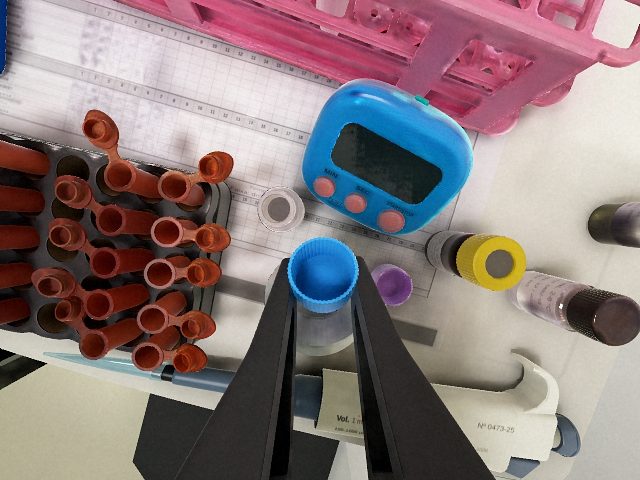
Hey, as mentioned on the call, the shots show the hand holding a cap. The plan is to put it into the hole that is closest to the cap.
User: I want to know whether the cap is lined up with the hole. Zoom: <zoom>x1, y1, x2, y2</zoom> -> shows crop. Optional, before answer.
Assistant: <zoom>220, 230, 410, 420</zoom>
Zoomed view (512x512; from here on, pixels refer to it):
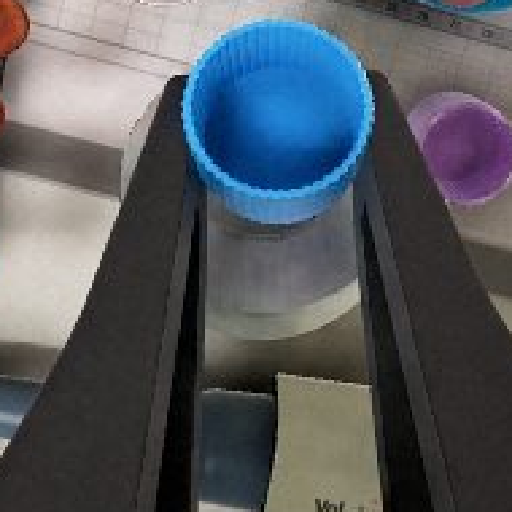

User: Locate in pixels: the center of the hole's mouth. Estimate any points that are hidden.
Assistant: [262, 168]

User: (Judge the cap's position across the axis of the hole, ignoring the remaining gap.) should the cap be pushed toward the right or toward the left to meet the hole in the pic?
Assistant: toward the left

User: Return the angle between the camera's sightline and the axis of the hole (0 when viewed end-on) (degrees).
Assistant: 26.4

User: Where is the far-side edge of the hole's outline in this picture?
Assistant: [261, 106]

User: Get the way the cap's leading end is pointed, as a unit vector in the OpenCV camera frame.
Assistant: [0.01, 0.42, 0.91]

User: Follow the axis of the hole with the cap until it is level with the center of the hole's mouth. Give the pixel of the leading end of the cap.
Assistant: [277, 231]

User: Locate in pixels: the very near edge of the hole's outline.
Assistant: [262, 238]

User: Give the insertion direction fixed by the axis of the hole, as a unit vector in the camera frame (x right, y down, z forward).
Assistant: [0.01, 0.60, 0.80]

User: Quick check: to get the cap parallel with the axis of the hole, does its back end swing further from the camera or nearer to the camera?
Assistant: further

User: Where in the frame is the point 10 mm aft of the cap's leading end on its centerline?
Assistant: [277, 116]

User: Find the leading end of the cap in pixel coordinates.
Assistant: [277, 141]

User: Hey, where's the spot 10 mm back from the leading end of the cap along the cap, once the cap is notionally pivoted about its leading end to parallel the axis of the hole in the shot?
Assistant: [278, 99]

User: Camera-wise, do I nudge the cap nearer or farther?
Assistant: farther

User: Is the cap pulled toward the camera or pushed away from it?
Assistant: pulled

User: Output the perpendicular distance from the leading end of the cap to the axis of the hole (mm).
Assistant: 11
